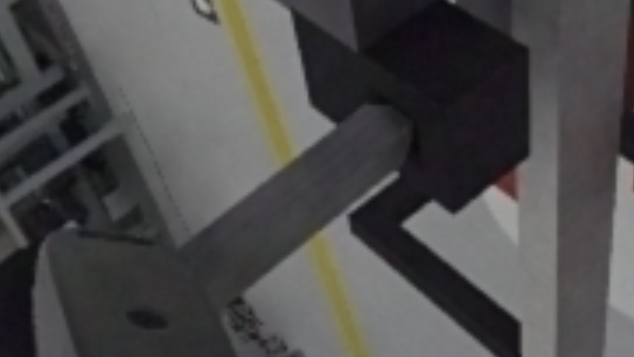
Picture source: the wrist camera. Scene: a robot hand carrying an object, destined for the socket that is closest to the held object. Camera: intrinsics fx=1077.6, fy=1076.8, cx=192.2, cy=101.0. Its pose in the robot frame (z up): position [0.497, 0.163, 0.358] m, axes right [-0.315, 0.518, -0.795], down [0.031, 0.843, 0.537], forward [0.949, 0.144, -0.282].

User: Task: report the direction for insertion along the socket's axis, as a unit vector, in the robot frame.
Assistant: [0.00, 0.00, -1.00]
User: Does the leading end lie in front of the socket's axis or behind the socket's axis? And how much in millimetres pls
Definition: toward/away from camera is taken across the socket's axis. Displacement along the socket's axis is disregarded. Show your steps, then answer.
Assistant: Leading end at [401, 120], socket at [393, 126]
Gap along the axis ≈ 2.4 mm
Pushed straight in, it lands at [411, 113]
Its miss has a component of 22.4 px toward the viewer
Scale that way ≈ 2.39 px/mm
Offset = 22.4 / 2.39 = 9.4 mm
So: in front, 9.4 mm
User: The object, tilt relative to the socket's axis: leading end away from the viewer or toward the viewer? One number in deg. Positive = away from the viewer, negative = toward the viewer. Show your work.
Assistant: If it were straight, the object would be seen about 65° from end-on
It's seen about 65° from end-on
Its rear end leans 65 - 65 = 0°
So: 0
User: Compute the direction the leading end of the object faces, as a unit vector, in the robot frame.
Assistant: [0.02, -0.03, -1.00]
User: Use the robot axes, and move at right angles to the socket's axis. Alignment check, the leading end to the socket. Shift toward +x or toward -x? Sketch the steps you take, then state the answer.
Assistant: Move toward the bottom of the picture ≈ -0.1 mm, along [-0.28, 0.96, 0.00]
Move away from the viewer ≈ 9.4 mm, along [0.96, 0.28, 0.00]
x: -0.1 × -0.28 + 9.4 × 0.96 = 9.1 mm
So: +x
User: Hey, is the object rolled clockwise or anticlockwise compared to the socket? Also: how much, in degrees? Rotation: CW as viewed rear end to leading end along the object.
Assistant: Unclear from this view: probably between 16° clockwise and 16° anticlockwise. A closer look or another angle would help.
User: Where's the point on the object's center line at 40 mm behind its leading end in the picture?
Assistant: [223, 260]
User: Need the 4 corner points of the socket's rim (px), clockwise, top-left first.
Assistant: [367, 86], [414, 120], [419, 165], [374, 131]
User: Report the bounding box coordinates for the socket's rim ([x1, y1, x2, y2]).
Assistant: [367, 86, 419, 165]
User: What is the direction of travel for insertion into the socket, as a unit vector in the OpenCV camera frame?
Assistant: [0.80, -0.54, 0.28]
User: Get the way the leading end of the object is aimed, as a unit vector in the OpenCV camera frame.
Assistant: [0.78, -0.56, 0.29]
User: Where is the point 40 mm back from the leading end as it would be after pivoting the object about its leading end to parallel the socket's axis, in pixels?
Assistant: [218, 254]
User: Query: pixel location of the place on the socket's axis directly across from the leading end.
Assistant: [383, 133]
